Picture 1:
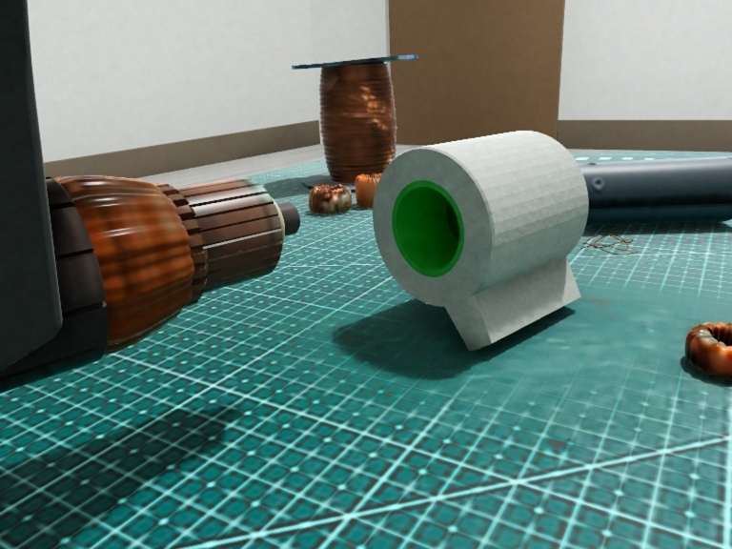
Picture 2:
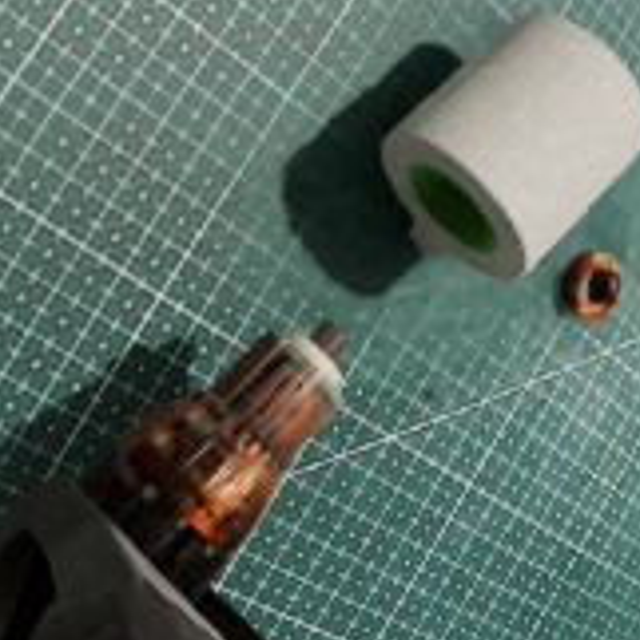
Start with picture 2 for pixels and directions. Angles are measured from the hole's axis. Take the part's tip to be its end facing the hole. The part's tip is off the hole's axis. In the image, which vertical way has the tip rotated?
Up
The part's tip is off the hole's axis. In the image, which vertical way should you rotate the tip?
Down
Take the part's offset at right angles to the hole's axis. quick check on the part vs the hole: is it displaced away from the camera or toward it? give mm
toward the camera, 10 mm
